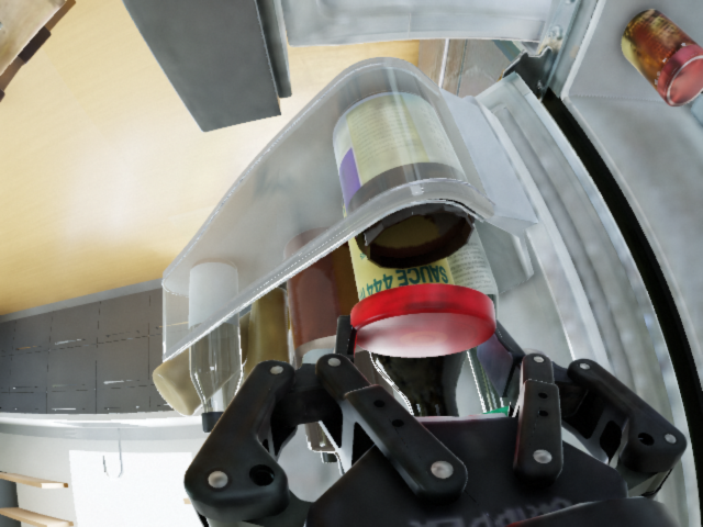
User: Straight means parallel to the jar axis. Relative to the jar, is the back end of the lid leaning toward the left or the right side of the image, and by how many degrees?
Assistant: Toward the left side, 10 degrees

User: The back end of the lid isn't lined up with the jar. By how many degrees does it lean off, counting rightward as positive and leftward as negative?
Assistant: -10°

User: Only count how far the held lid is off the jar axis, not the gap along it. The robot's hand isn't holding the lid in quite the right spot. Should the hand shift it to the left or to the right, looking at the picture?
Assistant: It should shift it to the right.

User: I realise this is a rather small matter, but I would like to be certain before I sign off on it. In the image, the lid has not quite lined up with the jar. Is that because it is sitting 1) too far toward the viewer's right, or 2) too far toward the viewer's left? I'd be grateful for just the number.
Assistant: 2

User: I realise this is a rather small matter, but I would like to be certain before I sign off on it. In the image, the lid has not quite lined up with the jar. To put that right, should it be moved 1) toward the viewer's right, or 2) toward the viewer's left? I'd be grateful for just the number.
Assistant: 1

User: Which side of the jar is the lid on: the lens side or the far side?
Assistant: the lens side

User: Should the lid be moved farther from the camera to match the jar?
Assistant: Yes

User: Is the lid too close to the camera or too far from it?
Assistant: Too close

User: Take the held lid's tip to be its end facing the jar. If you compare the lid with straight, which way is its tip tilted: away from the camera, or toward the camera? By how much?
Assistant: Away from the camera, 7 degrees

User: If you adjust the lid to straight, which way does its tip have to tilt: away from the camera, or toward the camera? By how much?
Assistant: Toward the camera, 7 degrees
